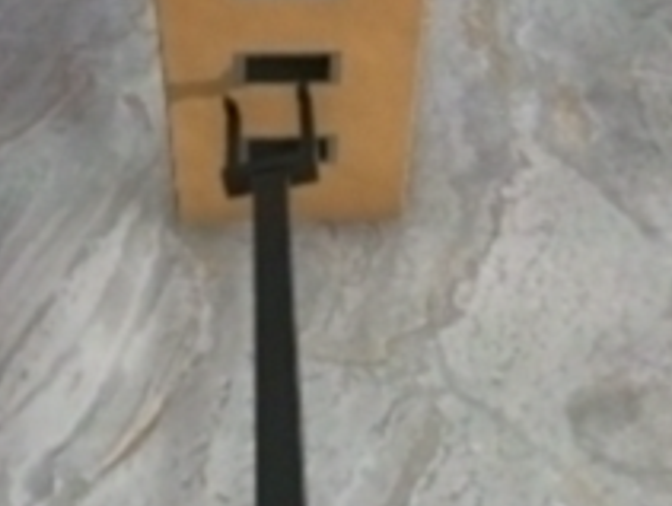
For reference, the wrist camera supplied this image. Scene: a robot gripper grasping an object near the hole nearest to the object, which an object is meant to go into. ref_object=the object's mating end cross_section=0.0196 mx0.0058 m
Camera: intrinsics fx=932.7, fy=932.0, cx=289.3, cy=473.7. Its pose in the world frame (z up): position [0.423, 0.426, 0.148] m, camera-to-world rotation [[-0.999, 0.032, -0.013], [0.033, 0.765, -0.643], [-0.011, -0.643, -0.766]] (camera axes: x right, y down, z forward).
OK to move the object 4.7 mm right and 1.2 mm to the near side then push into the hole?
Not yet. Roll the object 11° clockwise, as seen from its tail end. Then make that move, and guide it straight in.
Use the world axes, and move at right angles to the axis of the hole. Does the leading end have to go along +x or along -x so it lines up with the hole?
-x
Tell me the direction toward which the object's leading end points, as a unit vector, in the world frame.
[0.00, -1.00, -0.03]
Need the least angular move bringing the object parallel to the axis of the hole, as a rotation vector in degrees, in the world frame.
[-2, 0, 0]
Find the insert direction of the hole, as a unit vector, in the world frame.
[0.00, -1.00, 0.00]
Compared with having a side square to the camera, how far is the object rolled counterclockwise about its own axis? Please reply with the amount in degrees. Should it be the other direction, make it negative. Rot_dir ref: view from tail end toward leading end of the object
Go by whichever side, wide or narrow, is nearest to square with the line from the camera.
+11
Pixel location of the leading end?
(268, 98)
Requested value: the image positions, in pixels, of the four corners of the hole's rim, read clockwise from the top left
(243, 55), (331, 54), (330, 81), (243, 83)
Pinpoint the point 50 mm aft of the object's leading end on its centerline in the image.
(272, 224)
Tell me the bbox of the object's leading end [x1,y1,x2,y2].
[222, 77, 313, 119]
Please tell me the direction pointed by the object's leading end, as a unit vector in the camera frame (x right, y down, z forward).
[-0.03, -0.75, 0.67]
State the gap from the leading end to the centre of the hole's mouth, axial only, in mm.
11.1 mm
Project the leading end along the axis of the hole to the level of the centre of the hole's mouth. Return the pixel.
(267, 75)
